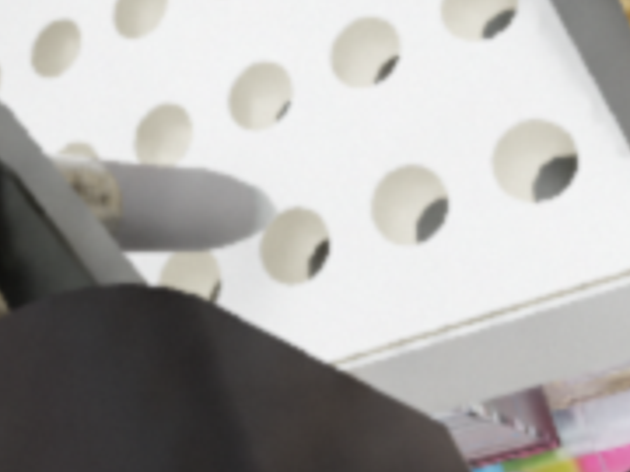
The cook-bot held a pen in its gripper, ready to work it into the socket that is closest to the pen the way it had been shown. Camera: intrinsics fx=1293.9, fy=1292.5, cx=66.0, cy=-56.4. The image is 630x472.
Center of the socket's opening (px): (294, 245)
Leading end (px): (269, 211)
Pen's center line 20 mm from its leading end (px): (205, 209)
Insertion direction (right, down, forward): [0.59, 0.40, 0.70]
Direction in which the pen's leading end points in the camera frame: [0.55, 0.18, 0.82]
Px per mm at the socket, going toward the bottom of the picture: 6.7
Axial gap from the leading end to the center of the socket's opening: 11.7 mm
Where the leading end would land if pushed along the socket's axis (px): (307, 231)
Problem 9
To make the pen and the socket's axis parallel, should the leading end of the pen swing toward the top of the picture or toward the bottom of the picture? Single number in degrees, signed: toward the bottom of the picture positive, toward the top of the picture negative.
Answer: 11
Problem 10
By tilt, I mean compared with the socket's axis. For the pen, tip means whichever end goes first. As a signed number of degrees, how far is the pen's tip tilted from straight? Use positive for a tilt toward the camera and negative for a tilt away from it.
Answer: -9°
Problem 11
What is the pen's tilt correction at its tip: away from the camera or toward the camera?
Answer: The tip needs 9° toward the camera.
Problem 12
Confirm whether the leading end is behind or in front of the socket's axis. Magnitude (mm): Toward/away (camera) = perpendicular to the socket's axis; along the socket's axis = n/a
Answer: 0.9 mm in front
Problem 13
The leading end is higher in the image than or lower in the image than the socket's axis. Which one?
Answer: Higher
